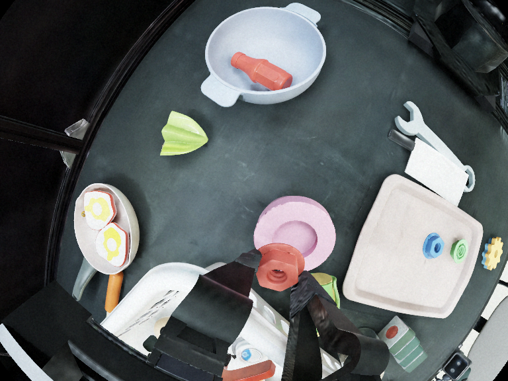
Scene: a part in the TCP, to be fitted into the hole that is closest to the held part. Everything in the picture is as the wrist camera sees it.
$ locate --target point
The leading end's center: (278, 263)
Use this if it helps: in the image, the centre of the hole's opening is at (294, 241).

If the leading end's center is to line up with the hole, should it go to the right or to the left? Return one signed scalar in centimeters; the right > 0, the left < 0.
1.12
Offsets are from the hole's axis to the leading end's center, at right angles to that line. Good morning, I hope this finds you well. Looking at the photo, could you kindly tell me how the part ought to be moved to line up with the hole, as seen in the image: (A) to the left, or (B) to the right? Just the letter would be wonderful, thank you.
B
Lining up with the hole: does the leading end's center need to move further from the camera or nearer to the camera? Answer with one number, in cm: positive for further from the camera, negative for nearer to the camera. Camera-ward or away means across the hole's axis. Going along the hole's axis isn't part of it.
0.06
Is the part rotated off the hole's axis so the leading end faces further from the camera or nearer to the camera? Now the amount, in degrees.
Nearer, 5°
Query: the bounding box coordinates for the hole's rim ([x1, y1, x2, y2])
[272, 220, 317, 259]
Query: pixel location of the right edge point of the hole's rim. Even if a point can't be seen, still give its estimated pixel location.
(317, 241)
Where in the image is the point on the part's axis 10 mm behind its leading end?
(277, 274)
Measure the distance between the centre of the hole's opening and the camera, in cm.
16.5 cm
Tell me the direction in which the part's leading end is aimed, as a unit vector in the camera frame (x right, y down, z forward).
[0.16, -0.37, 0.92]
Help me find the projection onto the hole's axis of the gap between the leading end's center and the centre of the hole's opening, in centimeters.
3.05 cm
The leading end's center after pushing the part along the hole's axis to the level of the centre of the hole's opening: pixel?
(280, 240)
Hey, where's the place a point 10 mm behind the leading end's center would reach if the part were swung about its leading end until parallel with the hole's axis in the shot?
(277, 273)
